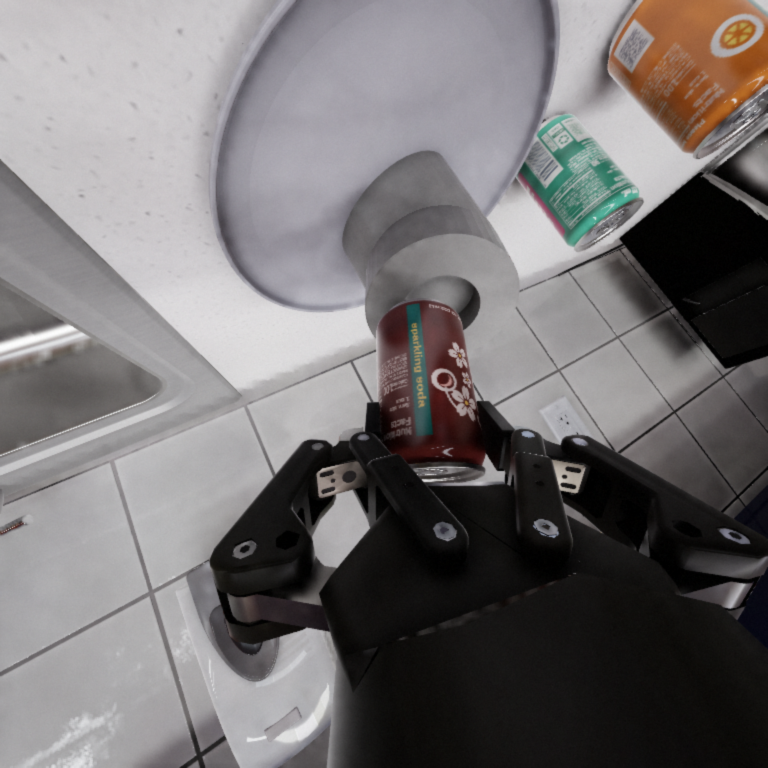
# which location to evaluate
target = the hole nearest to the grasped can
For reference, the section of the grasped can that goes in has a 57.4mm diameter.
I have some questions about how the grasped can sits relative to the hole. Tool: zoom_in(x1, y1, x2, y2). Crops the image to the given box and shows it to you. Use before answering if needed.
zoom_in(190, 170, 560, 540)
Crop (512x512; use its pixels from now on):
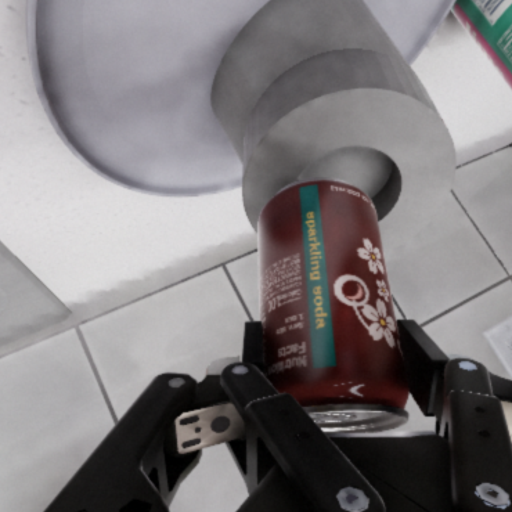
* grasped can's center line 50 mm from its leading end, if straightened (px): (325, 286)

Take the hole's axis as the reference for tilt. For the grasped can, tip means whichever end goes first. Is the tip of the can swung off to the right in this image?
Yes.

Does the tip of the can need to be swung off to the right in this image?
No.
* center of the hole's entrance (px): (346, 194)
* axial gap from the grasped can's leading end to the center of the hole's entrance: 21.3 mm
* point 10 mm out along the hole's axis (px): (348, 206)
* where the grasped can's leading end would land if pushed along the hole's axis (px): (311, 182)
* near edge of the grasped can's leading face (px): (306, 176)
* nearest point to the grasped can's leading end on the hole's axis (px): (352, 221)

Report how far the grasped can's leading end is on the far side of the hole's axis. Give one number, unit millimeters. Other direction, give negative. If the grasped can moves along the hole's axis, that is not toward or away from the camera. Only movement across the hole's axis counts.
-13.1

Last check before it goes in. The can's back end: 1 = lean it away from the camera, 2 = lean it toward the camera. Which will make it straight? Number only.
2
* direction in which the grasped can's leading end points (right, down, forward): [-0.02, -0.89, 0.46]
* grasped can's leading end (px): (315, 209)
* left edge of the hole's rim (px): (293, 206)
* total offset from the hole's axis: 21.5 mm
